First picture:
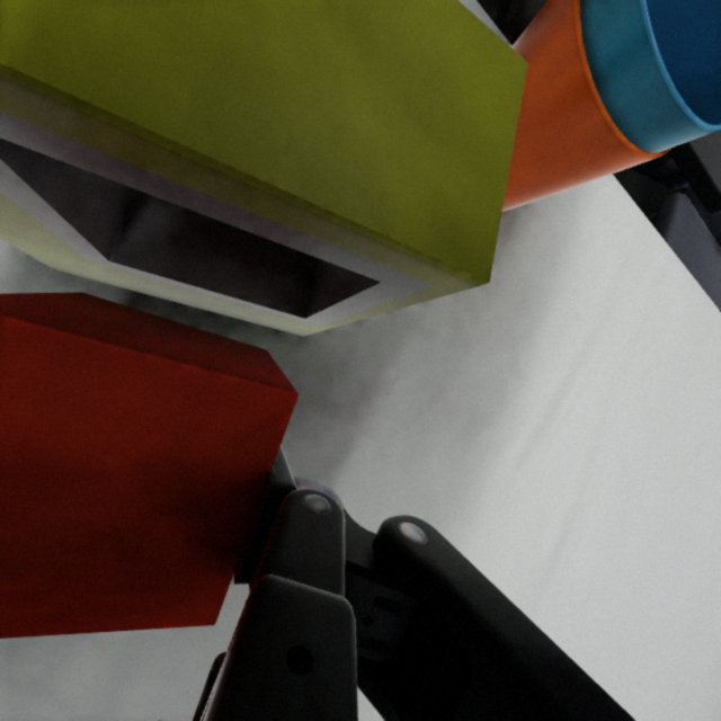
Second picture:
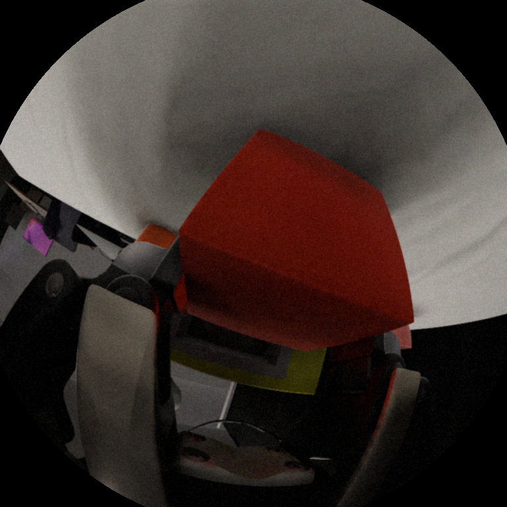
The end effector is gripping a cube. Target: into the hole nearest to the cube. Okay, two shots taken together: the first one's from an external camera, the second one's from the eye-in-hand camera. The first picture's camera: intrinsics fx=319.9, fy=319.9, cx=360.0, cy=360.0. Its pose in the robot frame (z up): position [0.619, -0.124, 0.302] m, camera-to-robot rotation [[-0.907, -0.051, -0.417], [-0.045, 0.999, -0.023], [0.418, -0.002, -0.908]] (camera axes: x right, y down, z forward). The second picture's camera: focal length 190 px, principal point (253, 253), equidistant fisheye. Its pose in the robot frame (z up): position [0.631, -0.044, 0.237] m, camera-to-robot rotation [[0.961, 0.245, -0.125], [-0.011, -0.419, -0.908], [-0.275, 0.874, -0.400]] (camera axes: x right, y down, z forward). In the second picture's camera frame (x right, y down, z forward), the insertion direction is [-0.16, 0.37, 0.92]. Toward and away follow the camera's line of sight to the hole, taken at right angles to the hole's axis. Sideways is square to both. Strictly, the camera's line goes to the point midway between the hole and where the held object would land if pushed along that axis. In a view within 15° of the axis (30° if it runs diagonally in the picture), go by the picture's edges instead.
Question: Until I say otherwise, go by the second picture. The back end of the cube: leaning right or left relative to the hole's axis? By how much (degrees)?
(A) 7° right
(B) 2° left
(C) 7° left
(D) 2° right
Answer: A
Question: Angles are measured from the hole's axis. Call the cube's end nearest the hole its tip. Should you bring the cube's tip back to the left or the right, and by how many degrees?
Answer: The right, 7°
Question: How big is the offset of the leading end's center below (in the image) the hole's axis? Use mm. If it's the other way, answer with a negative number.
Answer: -9.5
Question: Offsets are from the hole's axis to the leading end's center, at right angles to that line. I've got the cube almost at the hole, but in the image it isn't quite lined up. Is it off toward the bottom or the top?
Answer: top
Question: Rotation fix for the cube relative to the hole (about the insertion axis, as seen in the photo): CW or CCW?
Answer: CCW
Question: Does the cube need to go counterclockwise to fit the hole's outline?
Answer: Yes
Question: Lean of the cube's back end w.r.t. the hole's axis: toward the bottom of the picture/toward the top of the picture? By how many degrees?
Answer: 10° up
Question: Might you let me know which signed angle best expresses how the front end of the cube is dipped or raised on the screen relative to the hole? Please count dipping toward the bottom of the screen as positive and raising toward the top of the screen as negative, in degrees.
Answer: +10°
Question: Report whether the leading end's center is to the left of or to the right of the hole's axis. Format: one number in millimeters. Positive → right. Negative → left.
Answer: 9.6
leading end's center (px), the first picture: (173, 334)
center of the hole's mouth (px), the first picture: (219, 269)
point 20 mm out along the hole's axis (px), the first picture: (196, 356)
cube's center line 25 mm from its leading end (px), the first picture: (141, 428)
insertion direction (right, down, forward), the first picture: [0.21, -0.97, 0.10]
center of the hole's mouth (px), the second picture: (240, 305)
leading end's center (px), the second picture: (264, 282)
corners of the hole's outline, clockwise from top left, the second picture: (209, 245), (298, 274), (275, 365), (175, 336)
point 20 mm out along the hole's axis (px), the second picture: (245, 300)
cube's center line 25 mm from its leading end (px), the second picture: (287, 255)
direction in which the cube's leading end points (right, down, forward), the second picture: [-0.28, 0.51, 0.81]
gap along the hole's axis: 16.0 mm
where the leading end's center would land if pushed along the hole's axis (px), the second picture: (258, 288)
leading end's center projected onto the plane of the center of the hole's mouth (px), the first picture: (190, 272)
